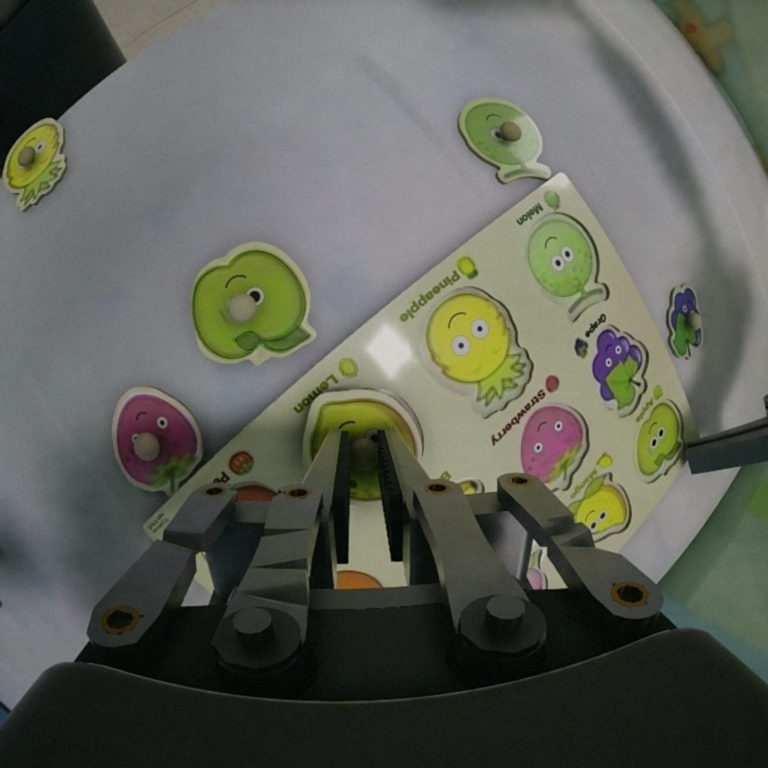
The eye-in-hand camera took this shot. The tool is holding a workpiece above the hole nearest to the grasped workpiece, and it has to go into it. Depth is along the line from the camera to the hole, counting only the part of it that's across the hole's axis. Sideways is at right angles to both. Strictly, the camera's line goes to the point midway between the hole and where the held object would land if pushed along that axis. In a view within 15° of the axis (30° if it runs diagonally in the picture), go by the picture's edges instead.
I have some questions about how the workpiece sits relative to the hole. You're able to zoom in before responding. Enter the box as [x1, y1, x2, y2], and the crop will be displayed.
[240, 350, 500, 610]
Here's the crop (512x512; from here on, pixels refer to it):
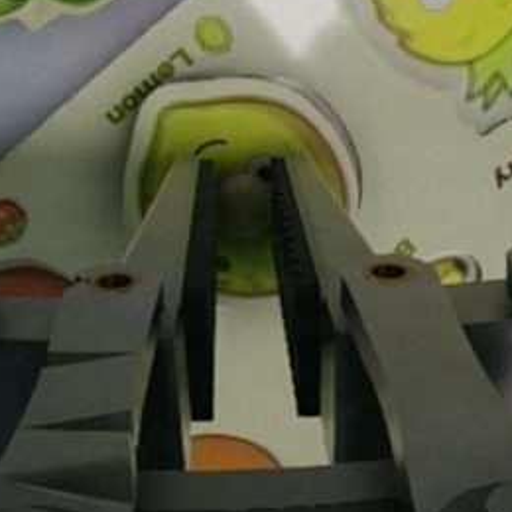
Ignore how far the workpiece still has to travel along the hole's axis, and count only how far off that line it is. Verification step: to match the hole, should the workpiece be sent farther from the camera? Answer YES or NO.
YES
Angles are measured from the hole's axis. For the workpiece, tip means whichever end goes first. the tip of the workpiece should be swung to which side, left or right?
left
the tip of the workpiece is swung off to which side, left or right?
right
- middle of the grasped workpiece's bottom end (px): [241, 193]
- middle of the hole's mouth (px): [256, 188]
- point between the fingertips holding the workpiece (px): [243, 207]
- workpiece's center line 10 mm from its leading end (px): [242, 207]
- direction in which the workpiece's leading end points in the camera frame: [-0.08, -0.11, 0.99]
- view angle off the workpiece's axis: 16°
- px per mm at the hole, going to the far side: 4.1
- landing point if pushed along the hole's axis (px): [234, 180]
